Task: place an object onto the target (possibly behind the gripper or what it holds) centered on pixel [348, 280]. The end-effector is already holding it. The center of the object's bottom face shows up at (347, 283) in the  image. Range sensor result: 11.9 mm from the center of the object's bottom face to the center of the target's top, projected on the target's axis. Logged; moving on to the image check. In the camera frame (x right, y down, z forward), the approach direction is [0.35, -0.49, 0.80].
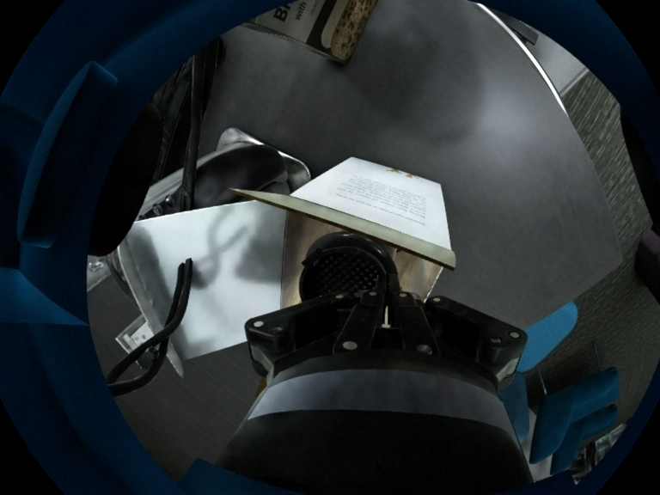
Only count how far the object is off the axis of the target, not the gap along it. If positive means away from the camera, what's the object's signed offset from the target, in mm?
-6.7 mm
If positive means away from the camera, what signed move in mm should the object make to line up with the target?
+6.7 mm
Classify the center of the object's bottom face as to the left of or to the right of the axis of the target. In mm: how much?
right, 0.5 mm
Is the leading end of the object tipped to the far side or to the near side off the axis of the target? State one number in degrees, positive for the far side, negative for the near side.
13
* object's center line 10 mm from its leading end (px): (343, 289)
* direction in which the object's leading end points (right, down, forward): [0.35, -0.27, 0.90]
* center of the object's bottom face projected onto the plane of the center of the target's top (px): (352, 275)
